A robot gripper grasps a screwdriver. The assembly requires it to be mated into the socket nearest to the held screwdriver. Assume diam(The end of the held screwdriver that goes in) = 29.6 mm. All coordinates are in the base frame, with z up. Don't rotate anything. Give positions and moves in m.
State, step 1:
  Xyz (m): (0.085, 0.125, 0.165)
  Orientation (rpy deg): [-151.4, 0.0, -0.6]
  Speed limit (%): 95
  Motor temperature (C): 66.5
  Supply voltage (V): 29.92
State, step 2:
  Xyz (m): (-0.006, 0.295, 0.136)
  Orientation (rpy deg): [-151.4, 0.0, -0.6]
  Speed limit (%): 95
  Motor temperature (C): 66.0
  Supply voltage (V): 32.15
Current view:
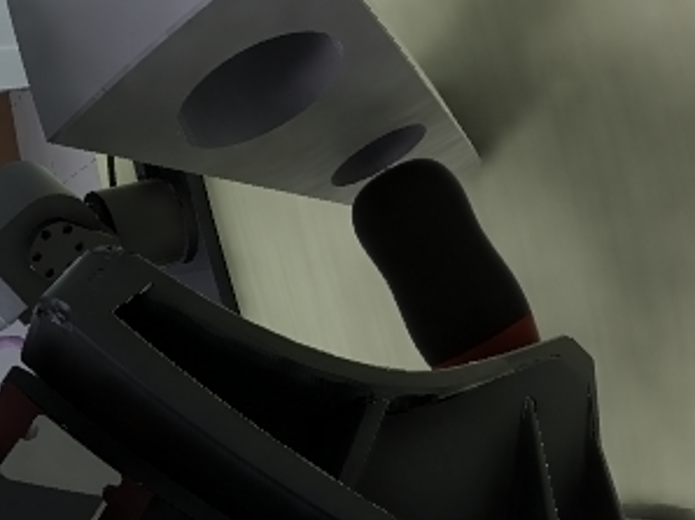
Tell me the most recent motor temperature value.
66.0 C
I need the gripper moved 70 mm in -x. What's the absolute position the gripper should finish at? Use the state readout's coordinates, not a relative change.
(-0.076, 0.295, 0.136)
